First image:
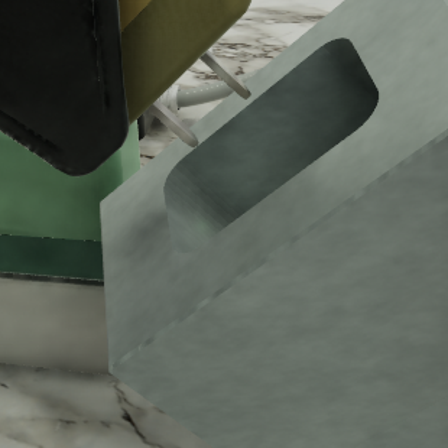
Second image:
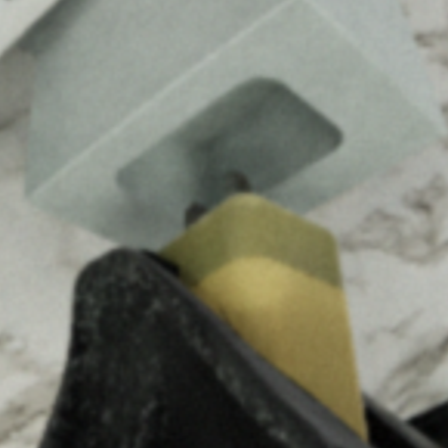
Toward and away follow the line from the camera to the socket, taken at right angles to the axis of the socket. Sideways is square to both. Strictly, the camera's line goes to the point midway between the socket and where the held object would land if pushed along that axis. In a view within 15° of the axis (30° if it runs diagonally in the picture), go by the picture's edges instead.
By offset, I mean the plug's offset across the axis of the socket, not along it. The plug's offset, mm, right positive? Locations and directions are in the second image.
-2.9 mm
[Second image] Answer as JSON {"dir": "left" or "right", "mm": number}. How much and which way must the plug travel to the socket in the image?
{"dir": "right", "mm": 2.9}
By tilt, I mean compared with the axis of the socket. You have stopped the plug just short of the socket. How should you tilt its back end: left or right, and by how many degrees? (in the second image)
Right, 2°
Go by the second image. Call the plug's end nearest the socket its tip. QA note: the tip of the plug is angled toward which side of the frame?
Right
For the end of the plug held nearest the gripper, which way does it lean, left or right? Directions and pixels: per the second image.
left
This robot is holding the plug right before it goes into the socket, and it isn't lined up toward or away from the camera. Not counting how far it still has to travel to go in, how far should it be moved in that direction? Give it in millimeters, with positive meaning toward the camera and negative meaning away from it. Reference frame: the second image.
-0.7 mm
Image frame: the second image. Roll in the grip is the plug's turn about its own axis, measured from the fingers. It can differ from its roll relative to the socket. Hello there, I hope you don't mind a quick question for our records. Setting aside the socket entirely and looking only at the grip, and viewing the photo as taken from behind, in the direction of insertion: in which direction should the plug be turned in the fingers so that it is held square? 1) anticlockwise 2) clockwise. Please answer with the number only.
2
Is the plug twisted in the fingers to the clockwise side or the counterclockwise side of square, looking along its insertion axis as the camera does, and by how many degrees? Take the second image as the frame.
the counterclockwise side, 8 degrees
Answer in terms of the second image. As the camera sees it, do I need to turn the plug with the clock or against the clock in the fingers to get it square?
with
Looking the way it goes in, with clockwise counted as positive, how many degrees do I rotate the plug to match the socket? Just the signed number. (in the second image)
+7
